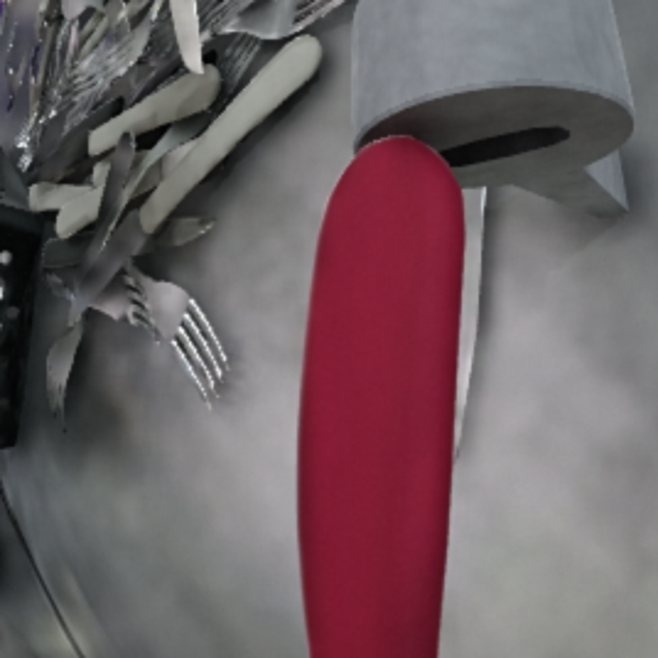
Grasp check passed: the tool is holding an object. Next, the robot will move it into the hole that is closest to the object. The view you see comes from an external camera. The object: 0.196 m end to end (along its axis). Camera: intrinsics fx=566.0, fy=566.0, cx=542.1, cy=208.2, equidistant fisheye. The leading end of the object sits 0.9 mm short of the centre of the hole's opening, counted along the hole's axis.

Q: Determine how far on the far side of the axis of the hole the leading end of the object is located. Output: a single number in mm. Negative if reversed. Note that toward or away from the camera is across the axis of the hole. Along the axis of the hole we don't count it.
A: -9
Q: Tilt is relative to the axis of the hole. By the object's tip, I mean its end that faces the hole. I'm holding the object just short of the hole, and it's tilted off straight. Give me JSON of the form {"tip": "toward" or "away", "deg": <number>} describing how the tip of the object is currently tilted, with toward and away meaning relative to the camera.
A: {"tip": "away", "deg": 7}
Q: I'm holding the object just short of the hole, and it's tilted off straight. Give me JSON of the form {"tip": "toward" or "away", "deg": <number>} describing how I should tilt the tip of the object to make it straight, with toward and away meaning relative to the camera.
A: {"tip": "toward", "deg": 7}
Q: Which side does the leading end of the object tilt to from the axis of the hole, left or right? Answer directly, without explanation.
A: right
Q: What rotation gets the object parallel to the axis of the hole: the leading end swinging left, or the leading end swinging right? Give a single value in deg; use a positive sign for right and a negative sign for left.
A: -10
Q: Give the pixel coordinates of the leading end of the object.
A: [400, 140]
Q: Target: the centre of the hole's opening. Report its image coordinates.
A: [496, 148]
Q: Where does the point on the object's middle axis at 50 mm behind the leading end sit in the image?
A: [367, 554]
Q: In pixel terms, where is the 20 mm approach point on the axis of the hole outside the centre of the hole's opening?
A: [512, 287]
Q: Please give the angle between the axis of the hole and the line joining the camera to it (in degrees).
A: 70°
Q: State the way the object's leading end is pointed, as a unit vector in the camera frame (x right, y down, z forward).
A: [0.02, -0.93, 0.36]
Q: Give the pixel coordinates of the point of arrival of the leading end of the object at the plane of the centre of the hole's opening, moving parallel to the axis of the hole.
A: [399, 133]
